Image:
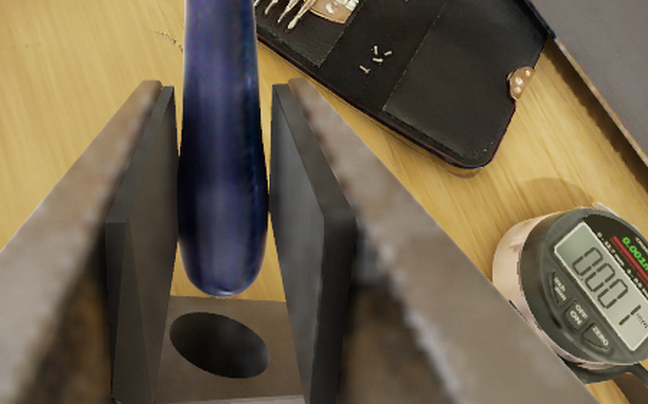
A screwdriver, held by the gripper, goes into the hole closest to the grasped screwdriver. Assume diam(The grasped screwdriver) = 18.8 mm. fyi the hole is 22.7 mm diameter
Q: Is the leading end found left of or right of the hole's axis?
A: Left
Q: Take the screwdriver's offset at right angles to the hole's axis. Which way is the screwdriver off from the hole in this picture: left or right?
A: left
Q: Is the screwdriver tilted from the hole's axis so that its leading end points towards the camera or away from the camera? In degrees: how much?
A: 6.2° away
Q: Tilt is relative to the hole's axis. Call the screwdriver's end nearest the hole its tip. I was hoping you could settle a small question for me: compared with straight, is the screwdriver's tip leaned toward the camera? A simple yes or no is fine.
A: No
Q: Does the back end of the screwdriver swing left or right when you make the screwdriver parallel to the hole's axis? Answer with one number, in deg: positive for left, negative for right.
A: -18.1
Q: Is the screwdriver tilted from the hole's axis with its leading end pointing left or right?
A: Right
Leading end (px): [223, 287]
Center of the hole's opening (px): [220, 342]
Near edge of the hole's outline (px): [210, 373]
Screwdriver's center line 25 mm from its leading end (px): [219, 174]
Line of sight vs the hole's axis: 58.9°
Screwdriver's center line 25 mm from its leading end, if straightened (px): [260, 178]
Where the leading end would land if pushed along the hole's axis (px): [207, 336]
